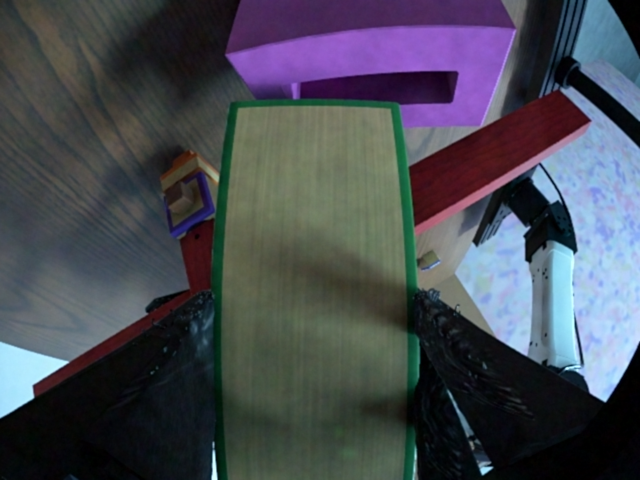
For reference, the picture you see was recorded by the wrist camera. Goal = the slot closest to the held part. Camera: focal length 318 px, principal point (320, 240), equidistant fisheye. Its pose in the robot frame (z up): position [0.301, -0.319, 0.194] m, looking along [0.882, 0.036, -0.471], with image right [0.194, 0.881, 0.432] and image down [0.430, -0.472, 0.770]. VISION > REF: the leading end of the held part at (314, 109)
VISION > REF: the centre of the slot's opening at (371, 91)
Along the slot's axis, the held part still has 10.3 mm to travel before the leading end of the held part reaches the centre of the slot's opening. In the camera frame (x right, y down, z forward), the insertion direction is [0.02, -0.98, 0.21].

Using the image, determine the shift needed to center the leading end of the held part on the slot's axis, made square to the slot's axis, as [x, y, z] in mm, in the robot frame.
[4.4, 19.7, 10.1]
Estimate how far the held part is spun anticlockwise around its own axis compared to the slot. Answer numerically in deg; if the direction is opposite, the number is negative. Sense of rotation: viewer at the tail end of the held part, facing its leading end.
-14.4
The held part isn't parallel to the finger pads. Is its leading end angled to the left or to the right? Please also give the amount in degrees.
left, 0.1 deg
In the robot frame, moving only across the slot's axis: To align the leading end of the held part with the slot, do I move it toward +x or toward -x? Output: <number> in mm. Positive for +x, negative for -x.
4
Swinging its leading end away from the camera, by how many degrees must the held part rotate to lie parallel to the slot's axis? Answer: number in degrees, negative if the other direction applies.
-0.6
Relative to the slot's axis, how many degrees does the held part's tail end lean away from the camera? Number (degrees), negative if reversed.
-0.6
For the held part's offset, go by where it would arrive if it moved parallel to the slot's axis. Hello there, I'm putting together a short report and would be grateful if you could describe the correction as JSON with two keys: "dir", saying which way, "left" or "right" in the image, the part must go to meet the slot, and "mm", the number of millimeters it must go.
{"dir": "right", "mm": 23}
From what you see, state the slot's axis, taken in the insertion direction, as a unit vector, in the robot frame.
[-0.23, 0.48, -0.84]
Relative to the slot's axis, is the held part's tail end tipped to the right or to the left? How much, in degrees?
right, 1.3 deg
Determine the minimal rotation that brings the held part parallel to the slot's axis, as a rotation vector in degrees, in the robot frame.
[1, 1, 0]
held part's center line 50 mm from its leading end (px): (314, 236)
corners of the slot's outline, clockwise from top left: (280, 85), (459, 70), (452, 103), (296, 114)
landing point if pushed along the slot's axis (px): (315, 89)
